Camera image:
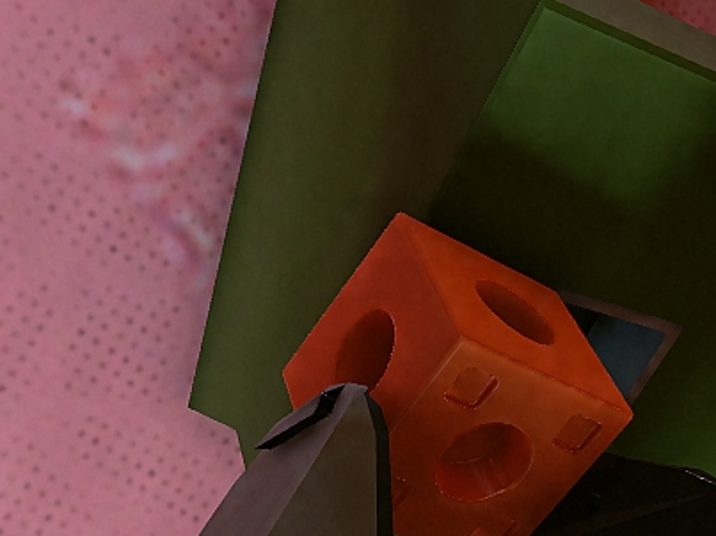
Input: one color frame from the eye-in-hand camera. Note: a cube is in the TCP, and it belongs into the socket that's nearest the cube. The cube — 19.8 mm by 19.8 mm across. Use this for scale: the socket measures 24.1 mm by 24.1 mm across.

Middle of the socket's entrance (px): (521, 396)
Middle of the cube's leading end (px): (421, 330)
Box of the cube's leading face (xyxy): [279, 208, 557, 435]
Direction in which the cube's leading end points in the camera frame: [-0.30, -0.59, 0.75]
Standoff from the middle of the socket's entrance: 0.2 cm
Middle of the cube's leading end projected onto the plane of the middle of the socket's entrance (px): (415, 317)
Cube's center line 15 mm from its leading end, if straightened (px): (466, 429)
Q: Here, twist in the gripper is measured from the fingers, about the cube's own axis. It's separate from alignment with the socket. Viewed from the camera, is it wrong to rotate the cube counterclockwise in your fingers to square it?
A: No
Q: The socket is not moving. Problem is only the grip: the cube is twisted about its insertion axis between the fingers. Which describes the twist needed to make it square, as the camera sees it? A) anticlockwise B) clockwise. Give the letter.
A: A
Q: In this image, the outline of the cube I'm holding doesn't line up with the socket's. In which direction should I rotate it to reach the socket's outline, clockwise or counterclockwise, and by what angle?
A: Counterclockwise, 9°.
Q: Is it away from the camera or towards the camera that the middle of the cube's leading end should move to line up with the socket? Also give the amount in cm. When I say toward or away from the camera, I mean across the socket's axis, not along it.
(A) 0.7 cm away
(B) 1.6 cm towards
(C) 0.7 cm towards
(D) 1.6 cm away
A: D
